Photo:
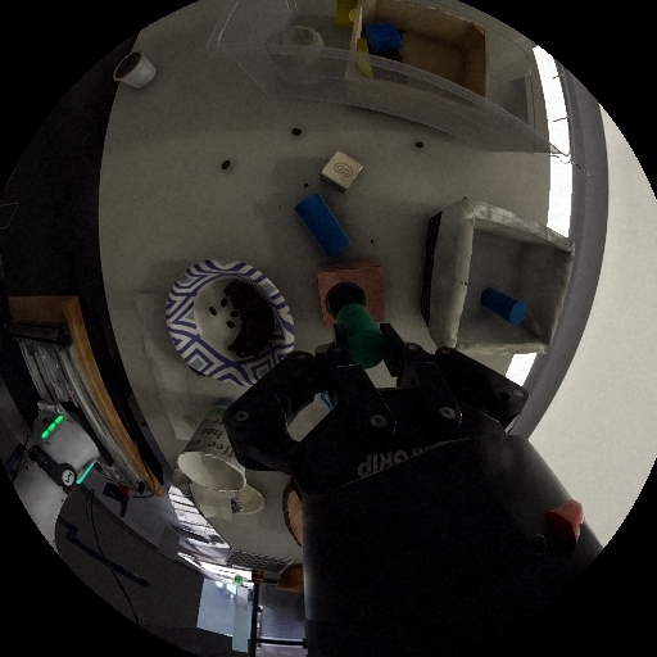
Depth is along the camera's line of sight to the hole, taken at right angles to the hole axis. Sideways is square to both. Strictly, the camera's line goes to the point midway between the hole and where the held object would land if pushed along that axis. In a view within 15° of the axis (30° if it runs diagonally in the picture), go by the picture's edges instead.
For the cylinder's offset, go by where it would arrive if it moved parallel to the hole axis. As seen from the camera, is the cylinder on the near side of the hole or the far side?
far
